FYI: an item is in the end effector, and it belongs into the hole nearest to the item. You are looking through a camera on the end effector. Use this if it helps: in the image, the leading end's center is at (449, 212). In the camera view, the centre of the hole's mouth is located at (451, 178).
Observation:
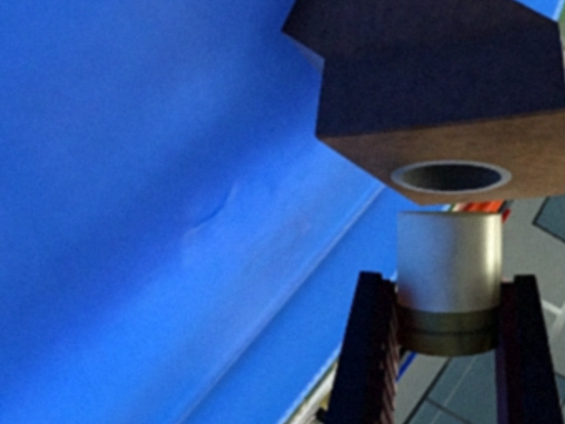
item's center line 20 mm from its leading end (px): (449, 299)
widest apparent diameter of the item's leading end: 104 px
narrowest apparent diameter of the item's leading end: 4 px
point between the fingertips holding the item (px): (447, 314)
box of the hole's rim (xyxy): [401, 163, 501, 191]
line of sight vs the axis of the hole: 74°
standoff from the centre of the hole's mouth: 9.5 mm
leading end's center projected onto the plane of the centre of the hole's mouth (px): (449, 172)

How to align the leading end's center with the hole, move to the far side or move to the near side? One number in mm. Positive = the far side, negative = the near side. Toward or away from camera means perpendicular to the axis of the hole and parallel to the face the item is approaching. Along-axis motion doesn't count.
5.8

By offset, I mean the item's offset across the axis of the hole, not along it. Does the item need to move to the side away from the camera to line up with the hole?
Yes

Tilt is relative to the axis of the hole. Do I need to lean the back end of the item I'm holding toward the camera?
Yes.
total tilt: 14°
